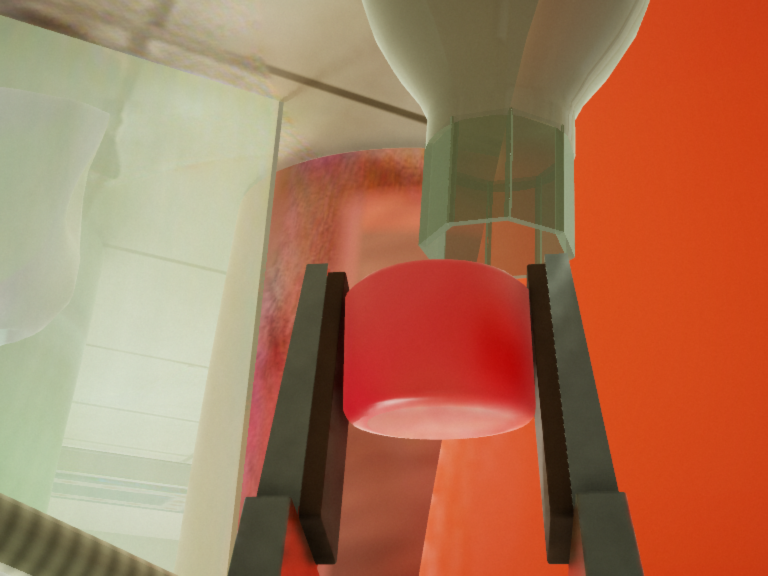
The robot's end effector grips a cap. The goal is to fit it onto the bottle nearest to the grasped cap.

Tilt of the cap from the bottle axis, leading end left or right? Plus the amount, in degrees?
3.8° left

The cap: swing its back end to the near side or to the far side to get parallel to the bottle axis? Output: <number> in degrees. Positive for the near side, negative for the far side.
+0.5

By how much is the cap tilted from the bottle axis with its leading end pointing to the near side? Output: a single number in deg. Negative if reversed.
+0.5

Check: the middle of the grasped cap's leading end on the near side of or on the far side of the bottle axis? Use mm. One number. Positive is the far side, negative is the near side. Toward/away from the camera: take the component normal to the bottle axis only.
+5

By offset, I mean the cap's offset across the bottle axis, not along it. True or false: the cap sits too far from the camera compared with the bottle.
True

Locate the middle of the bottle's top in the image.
[496, 251]

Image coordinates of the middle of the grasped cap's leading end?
[437, 291]

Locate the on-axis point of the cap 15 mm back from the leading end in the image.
[438, 376]

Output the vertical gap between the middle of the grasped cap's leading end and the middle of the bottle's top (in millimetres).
6

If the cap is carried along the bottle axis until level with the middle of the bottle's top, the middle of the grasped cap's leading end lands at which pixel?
[439, 260]

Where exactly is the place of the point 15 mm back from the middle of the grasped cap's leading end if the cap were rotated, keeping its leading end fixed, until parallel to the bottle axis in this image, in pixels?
[432, 376]

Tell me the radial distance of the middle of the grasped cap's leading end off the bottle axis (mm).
11
